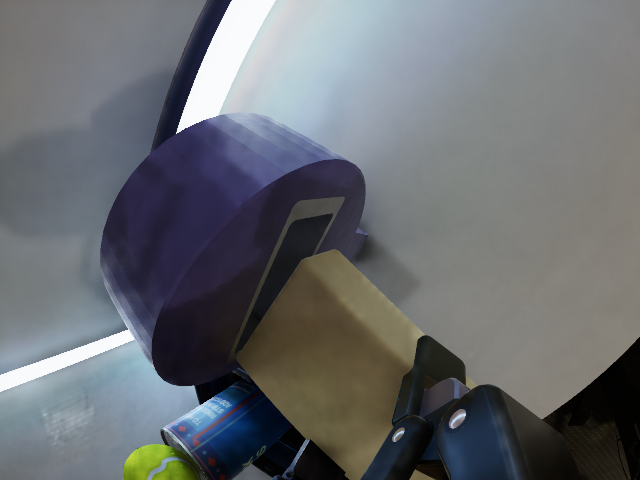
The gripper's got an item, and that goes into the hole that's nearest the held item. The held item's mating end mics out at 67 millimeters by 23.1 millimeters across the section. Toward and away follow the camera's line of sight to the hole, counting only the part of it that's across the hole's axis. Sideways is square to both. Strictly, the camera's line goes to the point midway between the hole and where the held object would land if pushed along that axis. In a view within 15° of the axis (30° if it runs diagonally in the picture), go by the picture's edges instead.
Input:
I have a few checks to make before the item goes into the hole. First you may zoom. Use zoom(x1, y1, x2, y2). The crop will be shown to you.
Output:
zoom(190, 100, 530, 440)
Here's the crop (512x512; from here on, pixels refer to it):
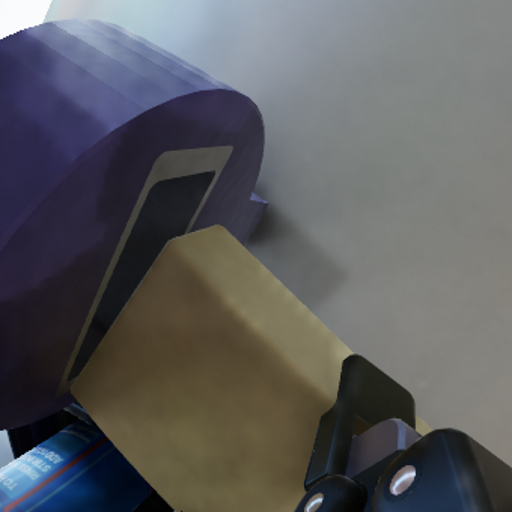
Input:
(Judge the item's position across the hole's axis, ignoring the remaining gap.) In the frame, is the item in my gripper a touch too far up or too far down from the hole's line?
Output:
down
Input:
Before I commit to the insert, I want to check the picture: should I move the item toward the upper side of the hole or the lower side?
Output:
Move it toward the upper side in the picture.
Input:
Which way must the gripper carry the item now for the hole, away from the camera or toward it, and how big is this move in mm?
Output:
Toward the camera, 4 mm.
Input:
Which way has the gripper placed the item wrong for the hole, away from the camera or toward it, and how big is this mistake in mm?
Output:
Away from the camera, 4 mm.
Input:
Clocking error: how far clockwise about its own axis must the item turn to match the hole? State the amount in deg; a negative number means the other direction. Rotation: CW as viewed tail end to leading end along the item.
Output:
-1
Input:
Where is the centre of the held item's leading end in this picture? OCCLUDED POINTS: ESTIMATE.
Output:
(135, 315)
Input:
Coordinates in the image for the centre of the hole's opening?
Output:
(134, 286)
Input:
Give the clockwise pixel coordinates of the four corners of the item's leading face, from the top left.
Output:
(167, 236), (220, 220), (115, 363), (66, 390)
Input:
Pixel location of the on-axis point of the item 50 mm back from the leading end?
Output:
(261, 449)
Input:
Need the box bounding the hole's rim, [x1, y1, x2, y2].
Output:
[65, 169, 217, 383]
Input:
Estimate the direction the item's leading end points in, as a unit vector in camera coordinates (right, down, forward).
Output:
[-0.67, -0.66, 0.33]
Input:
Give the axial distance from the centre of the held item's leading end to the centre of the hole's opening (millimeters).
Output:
4 mm
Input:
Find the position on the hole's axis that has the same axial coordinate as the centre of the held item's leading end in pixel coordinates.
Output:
(145, 297)
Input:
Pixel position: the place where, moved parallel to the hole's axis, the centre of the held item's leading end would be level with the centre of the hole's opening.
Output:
(124, 305)
